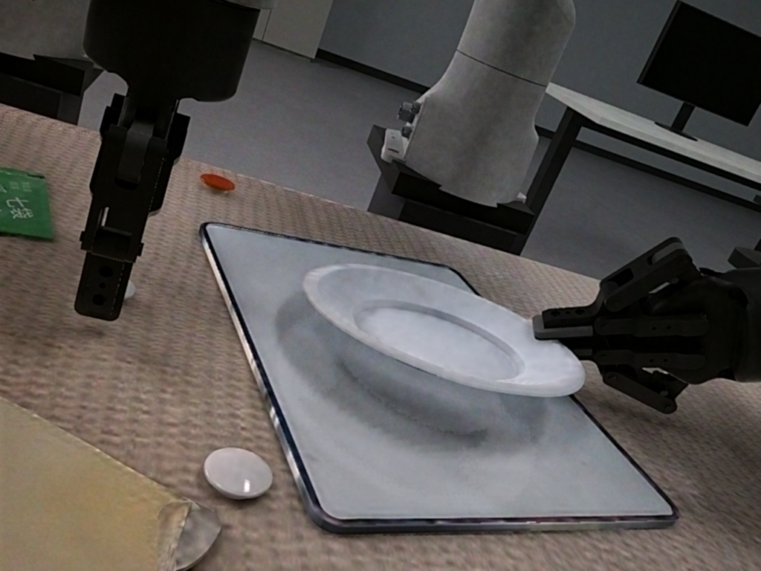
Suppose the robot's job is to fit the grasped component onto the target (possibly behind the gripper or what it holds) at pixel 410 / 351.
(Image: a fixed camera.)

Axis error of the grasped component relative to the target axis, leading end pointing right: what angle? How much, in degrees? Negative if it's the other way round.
4
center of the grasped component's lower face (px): [435, 344]
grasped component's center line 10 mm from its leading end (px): [441, 330]
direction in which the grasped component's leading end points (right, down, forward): [-0.30, 0.91, 0.27]
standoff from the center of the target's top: 14 mm
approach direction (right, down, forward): [-0.35, 0.86, 0.37]
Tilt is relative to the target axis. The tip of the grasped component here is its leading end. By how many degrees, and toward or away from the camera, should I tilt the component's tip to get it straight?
6 degrees, away from the camera.
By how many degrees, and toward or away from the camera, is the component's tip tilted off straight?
6 degrees, toward the camera.
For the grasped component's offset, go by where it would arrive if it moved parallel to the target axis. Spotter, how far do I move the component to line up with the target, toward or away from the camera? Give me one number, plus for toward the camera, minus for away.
-6 mm
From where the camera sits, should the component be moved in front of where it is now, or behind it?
behind
